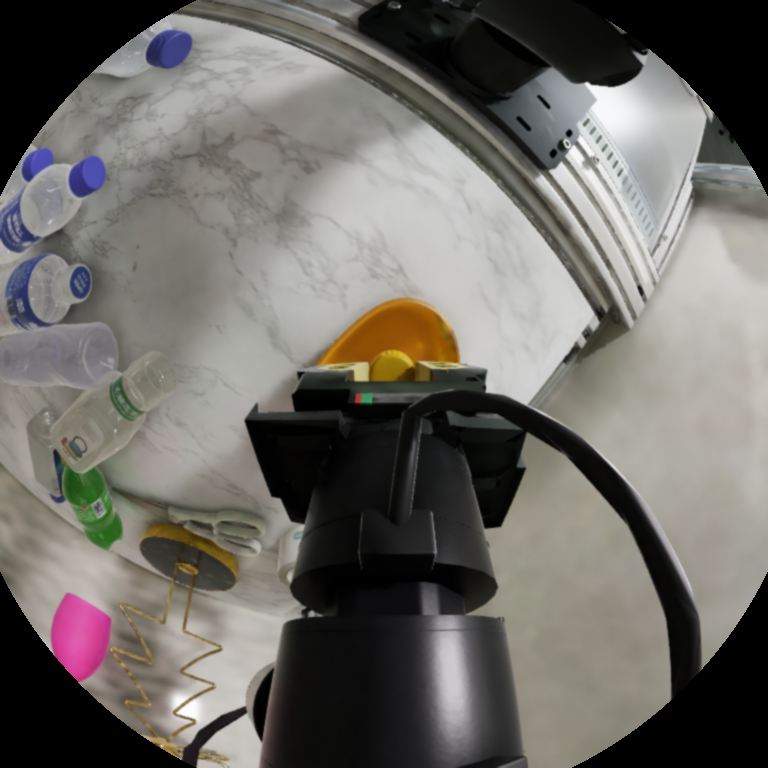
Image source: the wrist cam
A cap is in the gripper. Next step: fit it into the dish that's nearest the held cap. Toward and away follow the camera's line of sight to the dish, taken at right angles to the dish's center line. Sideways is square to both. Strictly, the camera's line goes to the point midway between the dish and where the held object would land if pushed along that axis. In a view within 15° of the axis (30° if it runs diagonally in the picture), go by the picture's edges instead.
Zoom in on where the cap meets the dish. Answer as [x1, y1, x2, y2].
[250, 180, 540, 470]
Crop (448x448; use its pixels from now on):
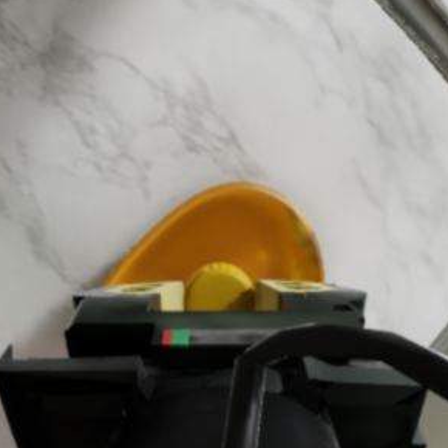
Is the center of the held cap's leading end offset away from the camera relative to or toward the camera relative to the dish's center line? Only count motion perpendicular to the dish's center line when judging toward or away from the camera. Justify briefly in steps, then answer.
Leading end at [219, 297], dish at [218, 308]
Gap along the axis ≈ 6.0 mm
Pushed straight in, it lands at [216, 291]
Its miss has a component of 16.2 px toward the camera
Scale that way ≈ 2.01 px/mm
Offset = 16.2 / 2.01 = 8.1 mm
So: toward
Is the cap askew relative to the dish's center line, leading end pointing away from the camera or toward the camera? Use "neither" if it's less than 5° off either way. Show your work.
Leading end at [219, 297]
10 mm back along its center line: [219, 304]
If it were straight, that would be at [223, 307]
The difference has a component of 4.4 px toward the camera
At about 2.17 px/mm, that's 4.4 / 2.17 = 2.0 mm
Its tail end leans asin(2.0 / 10) = 12° that way, so its leading end points away from the camera
So: away
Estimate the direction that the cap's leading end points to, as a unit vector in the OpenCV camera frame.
[0.02, -0.31, 0.95]
